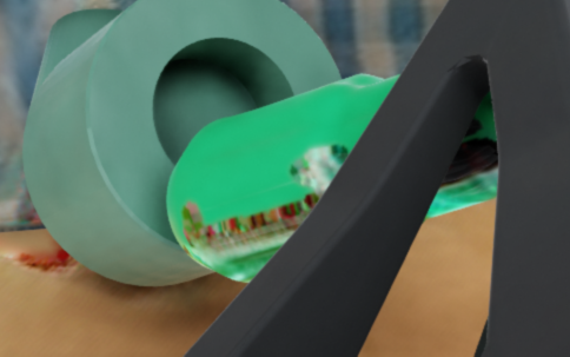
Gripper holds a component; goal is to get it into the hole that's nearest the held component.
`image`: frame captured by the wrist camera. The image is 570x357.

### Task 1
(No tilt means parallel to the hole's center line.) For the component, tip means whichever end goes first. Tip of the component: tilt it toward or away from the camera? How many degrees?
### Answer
Away, 12°
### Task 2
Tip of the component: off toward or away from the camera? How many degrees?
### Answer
Toward, 12°
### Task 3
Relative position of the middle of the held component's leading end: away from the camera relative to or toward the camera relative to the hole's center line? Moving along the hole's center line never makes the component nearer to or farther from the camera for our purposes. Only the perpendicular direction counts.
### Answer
Toward
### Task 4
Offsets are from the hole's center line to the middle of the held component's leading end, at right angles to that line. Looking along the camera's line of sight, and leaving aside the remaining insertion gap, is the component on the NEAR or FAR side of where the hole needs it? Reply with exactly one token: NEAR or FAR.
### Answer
NEAR
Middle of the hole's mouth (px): (228, 113)
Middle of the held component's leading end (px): (214, 209)
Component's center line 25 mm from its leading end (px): (325, 172)
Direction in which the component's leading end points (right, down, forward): [-0.72, 0.31, 0.62]
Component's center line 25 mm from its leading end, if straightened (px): (293, 176)
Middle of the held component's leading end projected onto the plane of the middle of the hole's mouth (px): (204, 213)
